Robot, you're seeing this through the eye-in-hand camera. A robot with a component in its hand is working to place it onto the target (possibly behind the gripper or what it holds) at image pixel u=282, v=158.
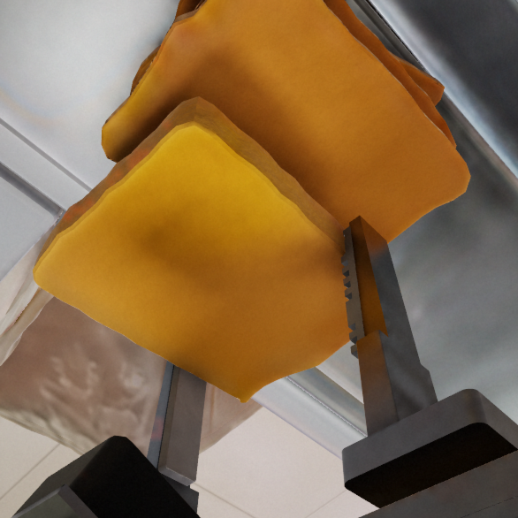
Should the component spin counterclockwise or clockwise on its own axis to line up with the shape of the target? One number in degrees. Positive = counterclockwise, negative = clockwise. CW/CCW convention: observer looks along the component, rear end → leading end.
0
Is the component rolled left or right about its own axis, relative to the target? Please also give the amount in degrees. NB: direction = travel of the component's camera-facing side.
0°
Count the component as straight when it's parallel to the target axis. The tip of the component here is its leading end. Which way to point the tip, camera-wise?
Away from the camera.
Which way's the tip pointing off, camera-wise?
Toward the camera.
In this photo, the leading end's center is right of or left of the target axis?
Left
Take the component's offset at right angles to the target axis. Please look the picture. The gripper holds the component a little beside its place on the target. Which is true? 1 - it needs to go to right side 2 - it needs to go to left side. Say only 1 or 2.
1
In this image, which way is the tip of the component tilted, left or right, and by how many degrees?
Right, 2 degrees
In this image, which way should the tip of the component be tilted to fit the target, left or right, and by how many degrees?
Left, 2 degrees
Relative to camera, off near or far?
Far
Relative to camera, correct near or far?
Near
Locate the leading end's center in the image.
(224, 260)
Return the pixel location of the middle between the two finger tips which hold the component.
(269, 301)
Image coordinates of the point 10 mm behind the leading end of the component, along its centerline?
(222, 284)
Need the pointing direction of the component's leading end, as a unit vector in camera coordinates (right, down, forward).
[-0.01, -0.68, 0.73]
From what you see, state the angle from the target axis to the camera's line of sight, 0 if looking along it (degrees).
21°
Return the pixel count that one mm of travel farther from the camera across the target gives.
3.3
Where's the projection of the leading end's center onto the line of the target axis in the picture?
(285, 180)
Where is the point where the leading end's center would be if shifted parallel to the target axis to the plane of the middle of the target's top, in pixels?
(225, 234)
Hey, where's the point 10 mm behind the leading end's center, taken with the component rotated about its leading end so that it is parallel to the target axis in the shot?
(223, 279)
